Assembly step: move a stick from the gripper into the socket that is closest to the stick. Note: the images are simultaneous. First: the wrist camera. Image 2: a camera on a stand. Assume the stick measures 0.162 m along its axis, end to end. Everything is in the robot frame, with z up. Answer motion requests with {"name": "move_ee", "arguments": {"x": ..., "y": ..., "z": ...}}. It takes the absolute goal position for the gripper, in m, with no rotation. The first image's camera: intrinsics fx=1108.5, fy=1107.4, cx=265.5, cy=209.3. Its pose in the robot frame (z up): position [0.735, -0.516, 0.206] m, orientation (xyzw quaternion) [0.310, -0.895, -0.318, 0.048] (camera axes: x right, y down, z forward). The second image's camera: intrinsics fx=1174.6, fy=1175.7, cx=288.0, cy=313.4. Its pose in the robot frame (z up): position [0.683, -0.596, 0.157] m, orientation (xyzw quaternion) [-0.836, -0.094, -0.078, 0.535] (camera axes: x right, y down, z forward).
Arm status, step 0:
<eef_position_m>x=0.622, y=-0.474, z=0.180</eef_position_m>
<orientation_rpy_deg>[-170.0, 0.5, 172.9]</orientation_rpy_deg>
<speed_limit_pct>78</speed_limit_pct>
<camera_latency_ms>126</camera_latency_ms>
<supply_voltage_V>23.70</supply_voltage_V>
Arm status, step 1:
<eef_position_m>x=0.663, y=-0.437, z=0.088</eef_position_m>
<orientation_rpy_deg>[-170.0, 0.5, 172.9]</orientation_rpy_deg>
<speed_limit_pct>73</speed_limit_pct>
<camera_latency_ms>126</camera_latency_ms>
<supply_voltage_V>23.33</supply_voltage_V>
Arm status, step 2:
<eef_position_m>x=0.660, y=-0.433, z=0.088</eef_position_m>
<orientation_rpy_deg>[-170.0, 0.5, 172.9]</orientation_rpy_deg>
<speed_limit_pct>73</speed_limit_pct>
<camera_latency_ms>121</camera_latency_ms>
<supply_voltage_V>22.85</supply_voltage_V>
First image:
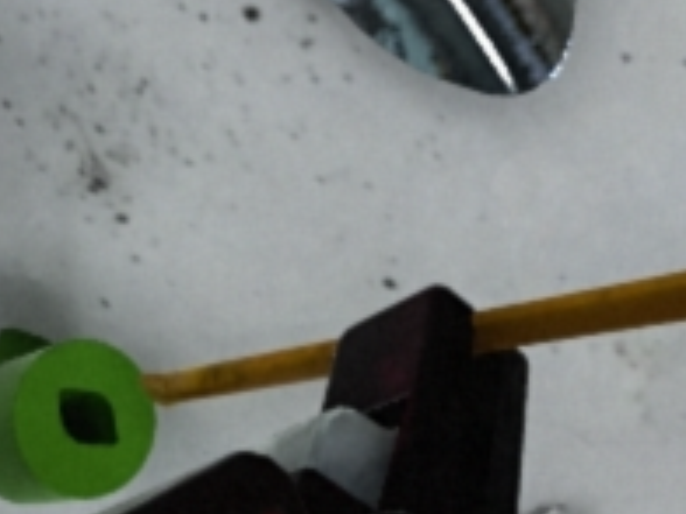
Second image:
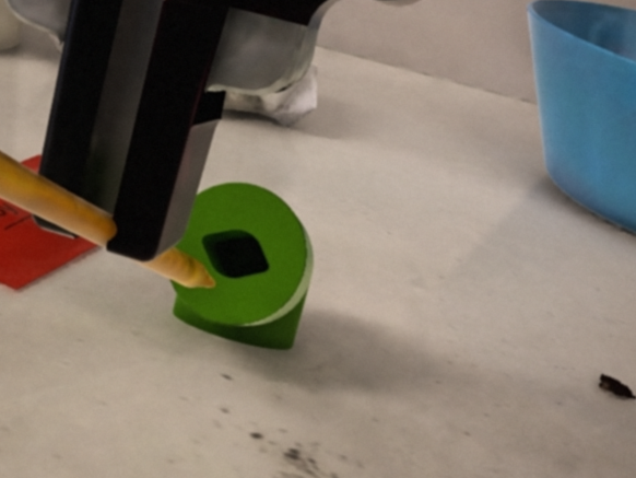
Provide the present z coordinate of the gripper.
0.088 m
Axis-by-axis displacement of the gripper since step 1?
x=-0.003, y=0.004, z=0.000
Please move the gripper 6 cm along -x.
{"name": "move_ee", "arguments": {"x": 0.600, "y": -0.433, "z": 0.088}}
